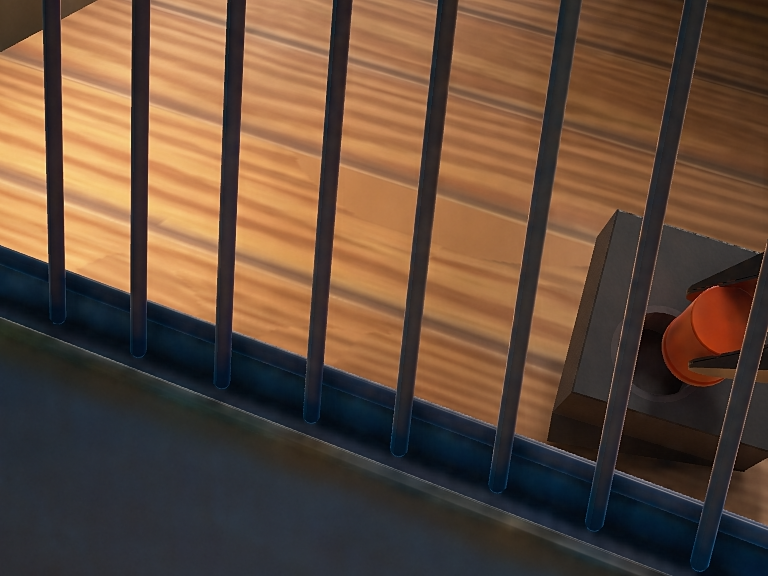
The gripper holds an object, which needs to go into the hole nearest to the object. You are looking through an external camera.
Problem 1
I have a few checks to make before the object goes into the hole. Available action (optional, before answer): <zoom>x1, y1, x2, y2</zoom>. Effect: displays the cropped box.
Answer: <zoom>528, 250, 768, 490</zoom>
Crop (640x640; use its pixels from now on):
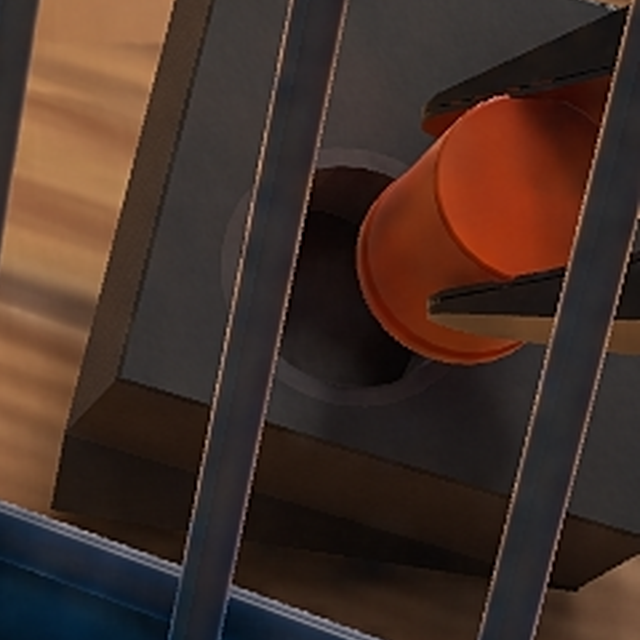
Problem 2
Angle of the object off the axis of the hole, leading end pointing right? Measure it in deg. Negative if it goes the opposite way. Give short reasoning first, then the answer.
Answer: Leading end at [455, 266]
20 mm back along its center line: [521, 201]
If it were straight, that would be at [527, 203]
The difference has a component of 6.3 px left
At about 12.03 px/mm, that's 6.3 / 12.03 = 0.5 mm
Its back end leans asin(0.5 / 20) = 1° that way, so its leading end points right
So: +1
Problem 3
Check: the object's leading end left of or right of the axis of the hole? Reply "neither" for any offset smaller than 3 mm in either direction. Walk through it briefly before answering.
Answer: Leading end at [455, 266], hole at [351, 276]
Gap along the axis ≈ 5.3 mm
Pushed straight in, it lands at [437, 281]
Its miss has a component of 85.6 px right
Scale that way ≈ 11.3 px/mm
Offset = 85.6 / 11.3 = 7.6 mm
So: Right
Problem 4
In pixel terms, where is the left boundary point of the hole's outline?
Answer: [239, 273]
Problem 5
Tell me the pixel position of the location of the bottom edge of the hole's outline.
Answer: [357, 388]
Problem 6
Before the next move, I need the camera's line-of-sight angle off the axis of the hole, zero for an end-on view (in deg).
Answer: 21°
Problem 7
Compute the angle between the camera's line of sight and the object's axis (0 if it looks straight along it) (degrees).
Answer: 22°
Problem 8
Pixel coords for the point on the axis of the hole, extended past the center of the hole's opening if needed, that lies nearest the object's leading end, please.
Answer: [368, 260]
